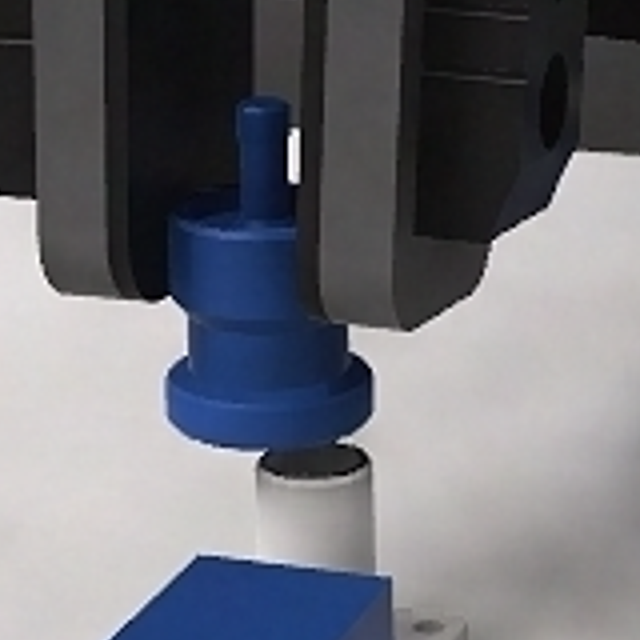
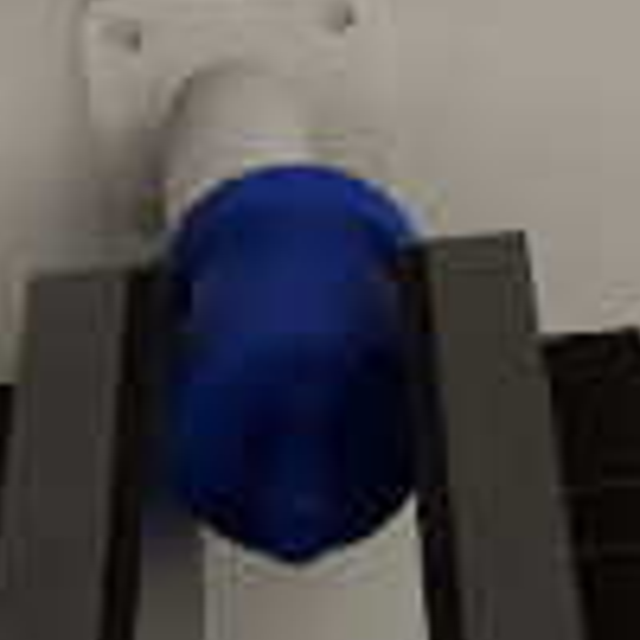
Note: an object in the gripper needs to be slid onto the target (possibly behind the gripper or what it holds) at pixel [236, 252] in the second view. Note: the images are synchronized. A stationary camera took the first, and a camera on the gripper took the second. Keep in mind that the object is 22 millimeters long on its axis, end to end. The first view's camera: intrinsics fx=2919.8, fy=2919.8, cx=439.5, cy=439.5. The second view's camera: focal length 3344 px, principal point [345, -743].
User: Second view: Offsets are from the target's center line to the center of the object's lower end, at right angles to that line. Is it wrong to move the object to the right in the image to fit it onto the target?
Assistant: Yes

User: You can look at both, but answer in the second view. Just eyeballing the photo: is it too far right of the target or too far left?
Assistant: It's too far right.

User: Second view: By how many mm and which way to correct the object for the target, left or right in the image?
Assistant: 3 mm left
